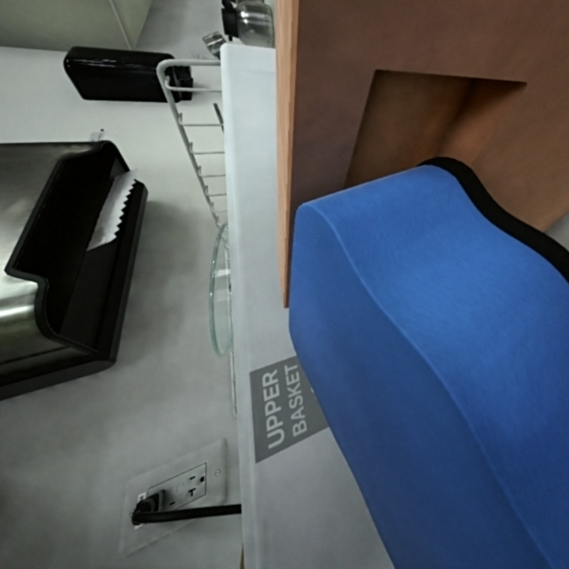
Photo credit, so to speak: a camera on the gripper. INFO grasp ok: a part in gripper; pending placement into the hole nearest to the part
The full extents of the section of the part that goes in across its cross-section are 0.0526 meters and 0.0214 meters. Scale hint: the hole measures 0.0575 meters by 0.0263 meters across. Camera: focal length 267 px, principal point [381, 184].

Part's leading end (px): [343, 258]
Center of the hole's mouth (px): [397, 204]
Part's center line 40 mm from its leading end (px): [517, 520]
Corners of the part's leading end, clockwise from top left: [292, 194], [424, 152], [363, 284], [286, 331]
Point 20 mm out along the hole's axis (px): [441, 299]
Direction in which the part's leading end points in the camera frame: [-0.59, -0.66, 0.46]
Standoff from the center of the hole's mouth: 6.8 mm
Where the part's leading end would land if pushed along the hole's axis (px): [334, 228]
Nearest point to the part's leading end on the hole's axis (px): [410, 232]
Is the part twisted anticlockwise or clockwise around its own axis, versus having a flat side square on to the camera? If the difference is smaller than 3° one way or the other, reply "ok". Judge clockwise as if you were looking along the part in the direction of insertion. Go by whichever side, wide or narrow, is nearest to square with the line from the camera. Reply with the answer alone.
Clockwise
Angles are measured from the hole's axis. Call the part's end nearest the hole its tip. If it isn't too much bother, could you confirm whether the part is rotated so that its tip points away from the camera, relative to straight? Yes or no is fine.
No
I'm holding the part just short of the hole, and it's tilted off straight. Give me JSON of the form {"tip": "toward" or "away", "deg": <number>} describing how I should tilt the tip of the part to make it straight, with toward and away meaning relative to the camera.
{"tip": "away", "deg": 4}
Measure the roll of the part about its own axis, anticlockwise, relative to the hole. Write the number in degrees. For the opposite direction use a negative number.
-1
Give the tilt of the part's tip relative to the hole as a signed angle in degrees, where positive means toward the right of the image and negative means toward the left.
-16°
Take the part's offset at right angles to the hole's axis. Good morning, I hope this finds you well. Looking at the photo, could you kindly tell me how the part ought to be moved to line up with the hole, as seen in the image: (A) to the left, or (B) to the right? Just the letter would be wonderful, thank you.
B
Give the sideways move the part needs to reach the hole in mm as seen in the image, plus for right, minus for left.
+13.7 mm
